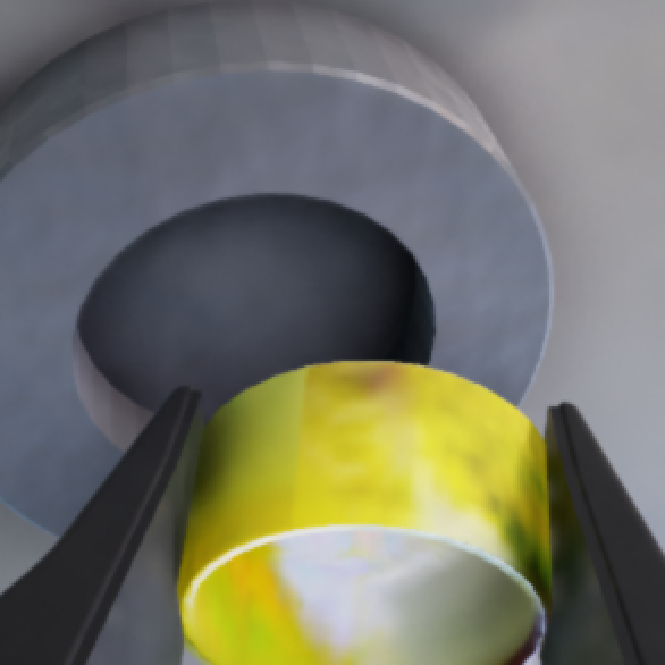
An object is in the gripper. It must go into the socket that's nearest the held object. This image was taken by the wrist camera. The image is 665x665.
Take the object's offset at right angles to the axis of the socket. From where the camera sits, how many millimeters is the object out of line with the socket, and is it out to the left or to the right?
9.3 mm, to the right

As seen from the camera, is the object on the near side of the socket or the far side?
far

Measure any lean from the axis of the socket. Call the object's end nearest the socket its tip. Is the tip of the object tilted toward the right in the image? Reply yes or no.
yes

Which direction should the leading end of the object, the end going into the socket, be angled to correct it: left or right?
left

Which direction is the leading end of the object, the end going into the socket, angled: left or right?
right

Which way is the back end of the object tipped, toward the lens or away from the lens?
Away from the lens

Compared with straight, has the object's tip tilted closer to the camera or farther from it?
Closer to the camera.
